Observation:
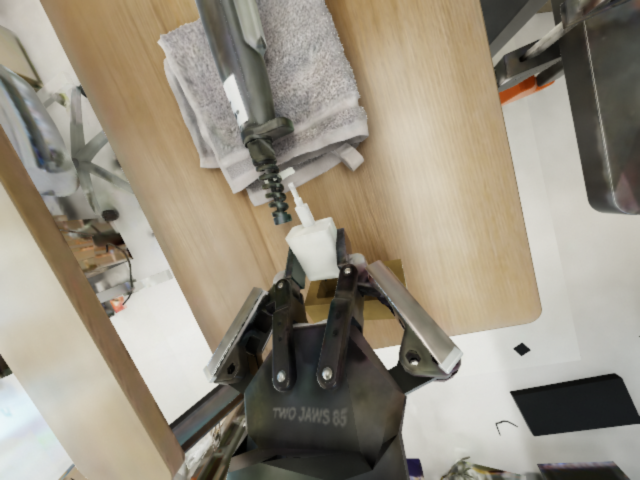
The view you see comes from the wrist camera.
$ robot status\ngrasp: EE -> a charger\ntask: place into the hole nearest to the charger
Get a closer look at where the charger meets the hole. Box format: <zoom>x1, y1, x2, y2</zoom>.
<zoom>230, 170, 390, 330</zoom>
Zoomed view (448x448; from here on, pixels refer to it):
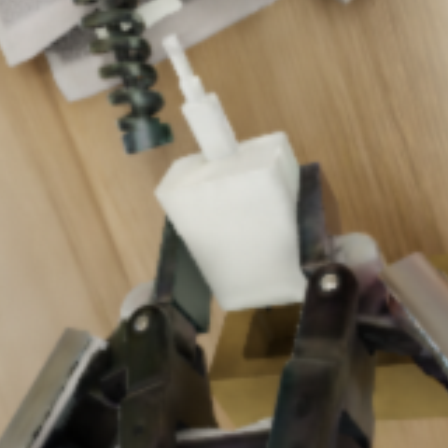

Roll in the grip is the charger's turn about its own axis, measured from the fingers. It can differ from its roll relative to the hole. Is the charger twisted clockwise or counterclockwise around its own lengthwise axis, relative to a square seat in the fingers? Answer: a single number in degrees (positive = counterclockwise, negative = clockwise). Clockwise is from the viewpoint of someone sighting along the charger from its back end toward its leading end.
-7

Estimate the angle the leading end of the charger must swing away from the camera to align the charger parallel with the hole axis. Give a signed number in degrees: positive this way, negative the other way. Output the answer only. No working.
2

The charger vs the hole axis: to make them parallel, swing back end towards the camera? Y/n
yes

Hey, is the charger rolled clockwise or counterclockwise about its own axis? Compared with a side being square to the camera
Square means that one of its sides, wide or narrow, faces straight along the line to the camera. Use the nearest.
clockwise

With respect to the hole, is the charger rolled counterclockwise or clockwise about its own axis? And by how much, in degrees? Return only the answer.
clockwise, 1°

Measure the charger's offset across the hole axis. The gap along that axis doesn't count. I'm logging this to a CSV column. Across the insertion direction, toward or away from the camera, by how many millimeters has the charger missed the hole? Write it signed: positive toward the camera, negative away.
-2

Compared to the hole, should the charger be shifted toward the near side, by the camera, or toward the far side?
Toward the near side, 2 mm.
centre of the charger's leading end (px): [288, 303]
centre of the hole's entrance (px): [300, 328]
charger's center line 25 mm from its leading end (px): [260, 246]
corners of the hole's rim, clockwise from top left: [253, 310], [359, 295], [356, 349], [240, 360]
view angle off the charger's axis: 50°
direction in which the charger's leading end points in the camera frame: [0.38, 0.80, 0.47]
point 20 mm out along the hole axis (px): [279, 286]
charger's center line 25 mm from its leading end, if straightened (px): [259, 247]
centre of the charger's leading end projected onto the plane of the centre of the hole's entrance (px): [298, 323]
